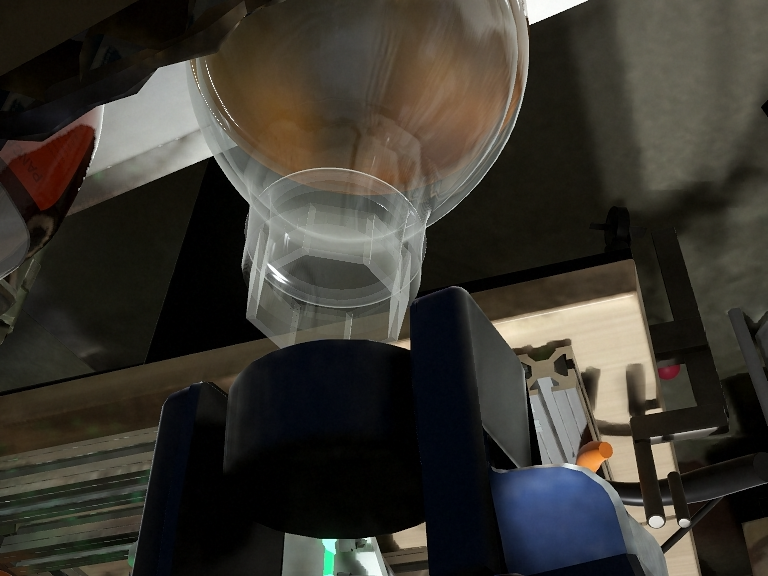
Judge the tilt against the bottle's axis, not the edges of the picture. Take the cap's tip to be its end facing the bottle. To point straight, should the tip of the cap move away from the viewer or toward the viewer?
away

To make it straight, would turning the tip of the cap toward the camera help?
No

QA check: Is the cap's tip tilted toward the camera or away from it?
The tip is tilted 6° toward the camera.

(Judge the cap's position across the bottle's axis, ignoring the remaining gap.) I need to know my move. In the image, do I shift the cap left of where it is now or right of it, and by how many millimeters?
Left of it, 3.8 mm

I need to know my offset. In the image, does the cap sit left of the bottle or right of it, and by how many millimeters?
Right of it, 3.8 mm

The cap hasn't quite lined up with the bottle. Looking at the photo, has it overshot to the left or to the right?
It has overshot to the right.

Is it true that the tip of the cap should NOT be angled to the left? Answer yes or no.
yes

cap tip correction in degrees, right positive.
5

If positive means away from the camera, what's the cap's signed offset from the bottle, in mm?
-1.0 mm

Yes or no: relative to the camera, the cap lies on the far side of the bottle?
No

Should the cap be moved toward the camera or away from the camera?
away from the camera
